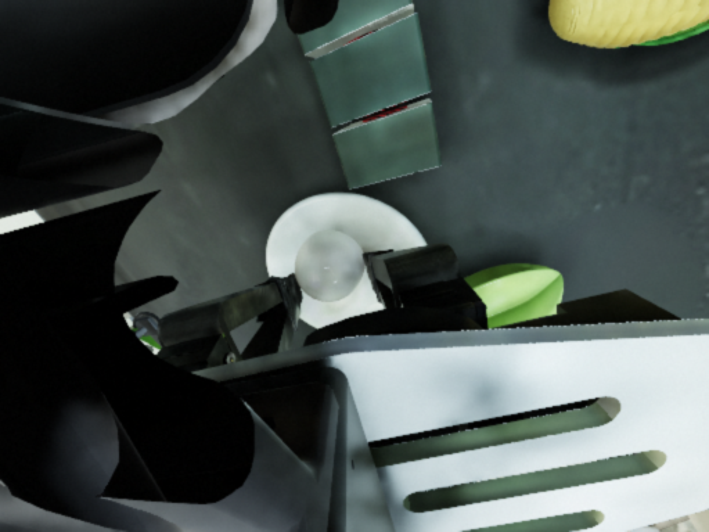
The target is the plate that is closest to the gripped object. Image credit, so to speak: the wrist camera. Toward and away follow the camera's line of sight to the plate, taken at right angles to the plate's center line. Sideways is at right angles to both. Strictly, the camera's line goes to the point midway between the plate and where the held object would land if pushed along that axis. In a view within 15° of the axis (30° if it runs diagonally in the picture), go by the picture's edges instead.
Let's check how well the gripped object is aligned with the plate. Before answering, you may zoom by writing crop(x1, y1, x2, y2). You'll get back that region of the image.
crop(150, 20, 510, 380)
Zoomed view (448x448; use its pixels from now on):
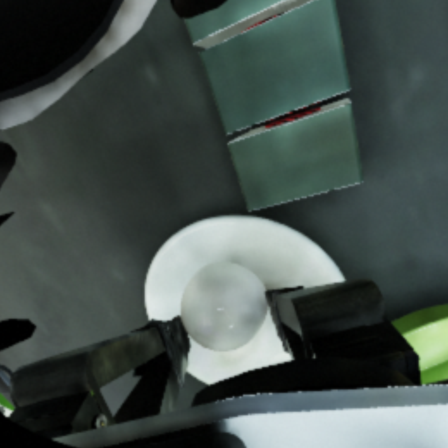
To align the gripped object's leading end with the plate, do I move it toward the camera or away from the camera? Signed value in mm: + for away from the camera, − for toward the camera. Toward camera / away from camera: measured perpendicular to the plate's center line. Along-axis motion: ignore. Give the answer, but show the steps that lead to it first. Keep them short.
Leading end at x=227, y=299, plate at x=243, y=320
Gap along the axis ≈ 1.5 mm
Pushed straight in, it lands at x=228, y=297
Its miss has a component of 14.4 px toward the camera
Scale that way ≈ 1.77 px/mm
Offset = 14.4 / 1.77 = 8.1 mm
So: +8.1
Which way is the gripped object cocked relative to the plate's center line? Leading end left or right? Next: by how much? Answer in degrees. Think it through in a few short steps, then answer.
Leading end at x=227, y=299
20 mm back along its center line: x=216, y=323
If it were straight, that would be at x=214, y=323
The difference has a component of 1.4 px right
At about 2.45 px/mm, that's 1.4 / 2.45 = 0.6 mm
Its rear end leans asin(0.6 / 20) = 2° that way, so its leading end points left
So: left, 2°
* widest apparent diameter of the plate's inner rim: 191 px
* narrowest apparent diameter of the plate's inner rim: 154 px
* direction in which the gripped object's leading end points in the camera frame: [0.16, -0.51, 0.84]
